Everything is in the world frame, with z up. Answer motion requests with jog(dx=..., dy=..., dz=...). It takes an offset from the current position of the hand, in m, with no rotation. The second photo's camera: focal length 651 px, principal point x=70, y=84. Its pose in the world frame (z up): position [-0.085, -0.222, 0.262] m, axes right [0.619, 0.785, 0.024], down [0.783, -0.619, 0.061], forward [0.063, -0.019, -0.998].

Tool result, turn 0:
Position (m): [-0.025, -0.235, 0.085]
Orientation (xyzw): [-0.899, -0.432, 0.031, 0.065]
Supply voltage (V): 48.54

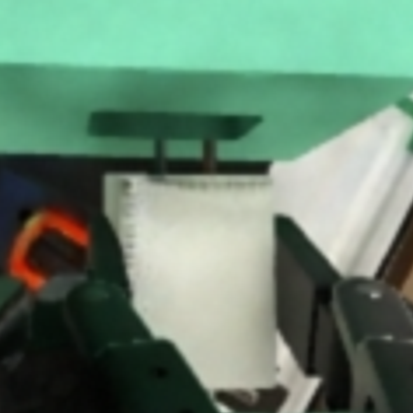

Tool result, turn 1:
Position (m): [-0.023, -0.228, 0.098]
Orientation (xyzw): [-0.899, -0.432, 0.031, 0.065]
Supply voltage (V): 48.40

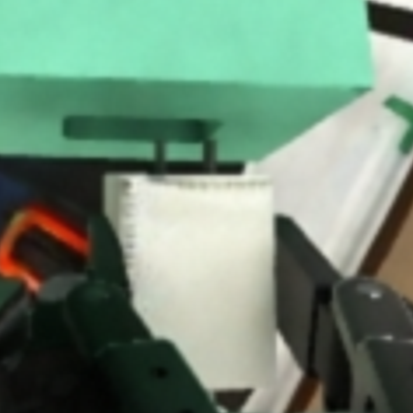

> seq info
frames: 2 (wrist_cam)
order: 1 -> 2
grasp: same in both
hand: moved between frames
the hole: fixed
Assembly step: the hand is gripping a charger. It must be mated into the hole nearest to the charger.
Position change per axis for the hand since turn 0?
[0.002, 0.007, 0.013]
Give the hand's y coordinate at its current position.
-0.228
